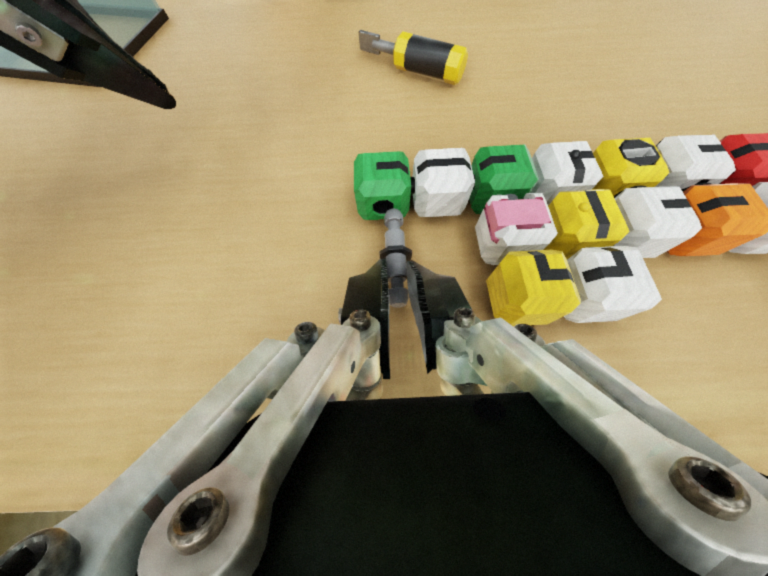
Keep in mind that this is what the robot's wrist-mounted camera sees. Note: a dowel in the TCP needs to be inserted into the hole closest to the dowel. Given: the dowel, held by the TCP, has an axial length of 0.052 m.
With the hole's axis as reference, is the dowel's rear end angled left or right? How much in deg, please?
0 deg
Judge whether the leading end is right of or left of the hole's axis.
right
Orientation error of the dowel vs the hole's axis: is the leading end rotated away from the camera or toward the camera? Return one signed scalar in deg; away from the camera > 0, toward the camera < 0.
+1
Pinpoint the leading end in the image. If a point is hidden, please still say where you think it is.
(393, 212)
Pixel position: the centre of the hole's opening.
(383, 207)
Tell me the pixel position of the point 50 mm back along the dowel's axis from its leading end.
(398, 301)
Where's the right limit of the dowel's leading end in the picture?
(401, 212)
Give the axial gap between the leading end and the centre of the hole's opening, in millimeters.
1.3 mm
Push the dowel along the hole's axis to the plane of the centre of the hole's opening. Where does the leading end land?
(393, 210)
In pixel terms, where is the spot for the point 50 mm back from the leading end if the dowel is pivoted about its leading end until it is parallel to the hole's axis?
(399, 301)
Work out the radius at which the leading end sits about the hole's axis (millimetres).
5.8 mm
